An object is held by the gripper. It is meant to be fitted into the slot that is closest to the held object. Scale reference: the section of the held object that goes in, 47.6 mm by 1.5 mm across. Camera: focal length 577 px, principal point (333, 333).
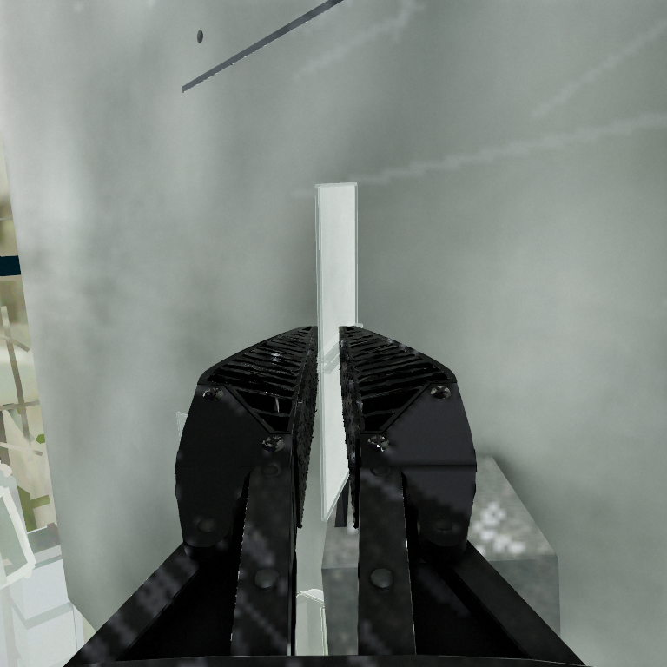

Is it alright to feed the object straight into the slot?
Not yet. Tilt the object's back end 3° left and 8° away from the camera, pivoting on its leading end. Turn it 12° counterclockwise, as seen from its back end. Move the object 5.1 mm away from the camera. Then push it straight in.

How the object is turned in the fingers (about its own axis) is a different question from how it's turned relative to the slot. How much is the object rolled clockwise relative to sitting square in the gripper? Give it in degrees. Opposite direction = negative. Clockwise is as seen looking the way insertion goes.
+15
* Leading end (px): (341, 486)
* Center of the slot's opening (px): (343, 496)
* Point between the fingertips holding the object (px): (328, 337)
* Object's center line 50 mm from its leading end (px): (340, 356)
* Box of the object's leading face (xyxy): [321, 457, 357, 523]
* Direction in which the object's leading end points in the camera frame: [0.01, 0.97, 0.26]
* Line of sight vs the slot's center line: 67°
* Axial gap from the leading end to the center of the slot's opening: 6.0 mm
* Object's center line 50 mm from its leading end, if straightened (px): (331, 352)
